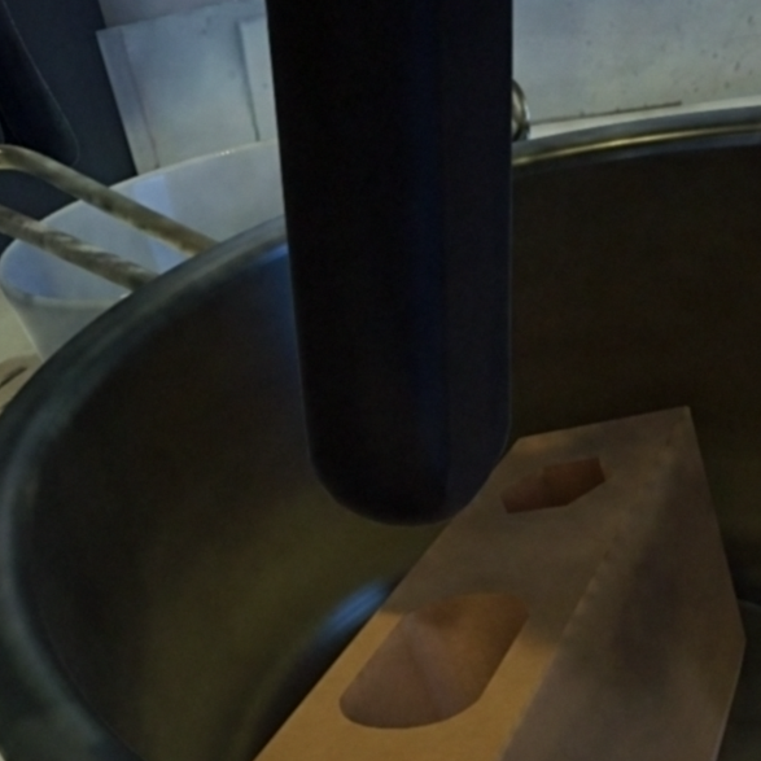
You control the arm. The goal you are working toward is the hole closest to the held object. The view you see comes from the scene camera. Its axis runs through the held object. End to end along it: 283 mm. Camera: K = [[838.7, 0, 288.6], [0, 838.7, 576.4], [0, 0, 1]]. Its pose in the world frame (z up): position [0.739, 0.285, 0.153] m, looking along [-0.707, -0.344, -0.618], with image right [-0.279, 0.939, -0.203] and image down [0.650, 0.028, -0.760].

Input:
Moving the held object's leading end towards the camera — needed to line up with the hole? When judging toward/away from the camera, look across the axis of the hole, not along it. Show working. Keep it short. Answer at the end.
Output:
Leading end at (415, 519), hole at (434, 655)
Gap along the axis ≈ 16.0 mm
Pushed straight in, it lands at (453, 615)
Its miss has a component of 30.2 px away from the camera
Scale that way ≈ 3.46 px/mm
Offset = 30.2 / 3.46 = 8.7 mm
Answer: yes
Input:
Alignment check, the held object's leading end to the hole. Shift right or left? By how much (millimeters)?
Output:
left, 4.4 mm
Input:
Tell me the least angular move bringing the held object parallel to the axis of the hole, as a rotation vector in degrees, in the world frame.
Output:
[15, 4, 4]
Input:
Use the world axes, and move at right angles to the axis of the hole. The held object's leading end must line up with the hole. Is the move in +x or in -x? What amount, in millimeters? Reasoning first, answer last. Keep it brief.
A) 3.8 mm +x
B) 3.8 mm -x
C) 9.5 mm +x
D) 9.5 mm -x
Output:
Move right ≈ -4.4 mm, along [-0.39, 0.90, 0.18]
Move away from the camera ≈ -8.7 mm, along [-0.90, -0.34, -0.27]
x: -4.4 × -0.39 + -8.7 × -0.9 = 9.5 mm
Answer: C
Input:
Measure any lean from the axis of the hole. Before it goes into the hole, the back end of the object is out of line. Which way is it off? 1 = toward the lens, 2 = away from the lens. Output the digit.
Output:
1
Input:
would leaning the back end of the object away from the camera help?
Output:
yes
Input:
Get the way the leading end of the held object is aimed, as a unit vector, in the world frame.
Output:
[0.26, 0.00, -0.96]
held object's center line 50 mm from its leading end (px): (388, 109)
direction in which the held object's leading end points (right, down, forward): [0.12, 0.90, 0.41]
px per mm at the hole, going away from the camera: 3.7
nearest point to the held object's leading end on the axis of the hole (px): (393, 554)
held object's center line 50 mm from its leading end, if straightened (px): (268, 146)
